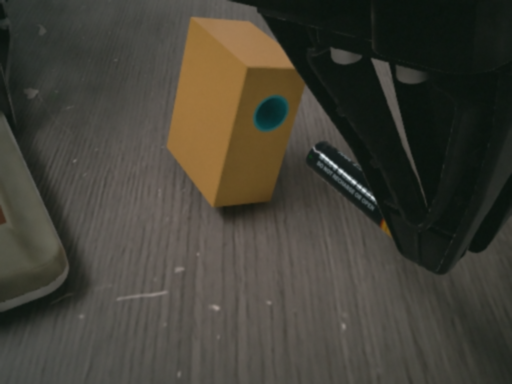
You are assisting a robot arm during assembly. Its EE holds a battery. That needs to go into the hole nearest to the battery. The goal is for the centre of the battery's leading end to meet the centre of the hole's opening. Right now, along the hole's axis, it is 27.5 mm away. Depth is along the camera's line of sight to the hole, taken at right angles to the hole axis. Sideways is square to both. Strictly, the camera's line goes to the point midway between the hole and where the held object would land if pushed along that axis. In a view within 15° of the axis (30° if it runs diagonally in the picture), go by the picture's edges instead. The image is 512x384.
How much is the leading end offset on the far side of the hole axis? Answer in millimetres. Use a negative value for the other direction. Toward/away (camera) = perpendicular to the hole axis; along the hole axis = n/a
0

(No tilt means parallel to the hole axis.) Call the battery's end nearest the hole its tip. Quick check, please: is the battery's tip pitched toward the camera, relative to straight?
Yes

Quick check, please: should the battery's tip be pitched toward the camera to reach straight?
No

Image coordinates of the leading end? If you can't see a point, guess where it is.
(316, 152)

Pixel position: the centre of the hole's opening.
(271, 113)

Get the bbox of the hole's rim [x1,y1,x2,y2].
[255, 97, 286, 129]

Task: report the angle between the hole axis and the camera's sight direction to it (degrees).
42.8 degrees

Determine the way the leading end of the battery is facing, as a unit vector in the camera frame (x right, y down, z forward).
[-0.62, -0.58, 0.52]

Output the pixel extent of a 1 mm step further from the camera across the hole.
2.1

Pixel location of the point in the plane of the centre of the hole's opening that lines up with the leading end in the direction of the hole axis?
(273, 112)
